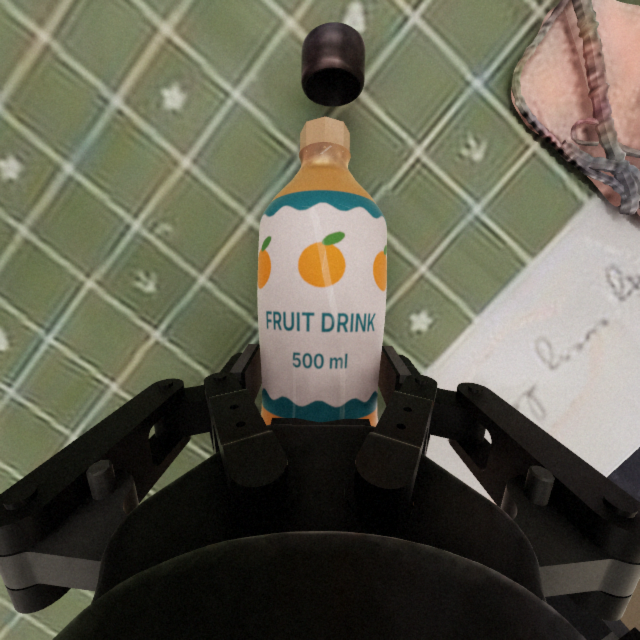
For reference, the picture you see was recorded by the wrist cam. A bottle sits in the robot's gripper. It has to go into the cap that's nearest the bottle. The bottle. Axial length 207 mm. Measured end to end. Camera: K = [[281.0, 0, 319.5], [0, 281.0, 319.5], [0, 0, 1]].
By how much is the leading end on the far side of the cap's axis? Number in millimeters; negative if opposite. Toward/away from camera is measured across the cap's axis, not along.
5
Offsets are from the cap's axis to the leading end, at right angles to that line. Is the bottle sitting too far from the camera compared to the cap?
Yes
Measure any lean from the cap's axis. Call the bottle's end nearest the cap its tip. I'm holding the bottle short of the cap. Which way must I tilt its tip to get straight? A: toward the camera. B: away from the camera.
A
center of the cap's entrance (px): (332, 89)
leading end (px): (325, 133)
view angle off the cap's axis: 58 degrees
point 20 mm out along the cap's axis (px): (331, 134)
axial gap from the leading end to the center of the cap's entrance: 17 mm
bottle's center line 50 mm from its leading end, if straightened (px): (322, 236)
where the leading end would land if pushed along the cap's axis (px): (325, 95)
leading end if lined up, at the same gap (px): (331, 128)
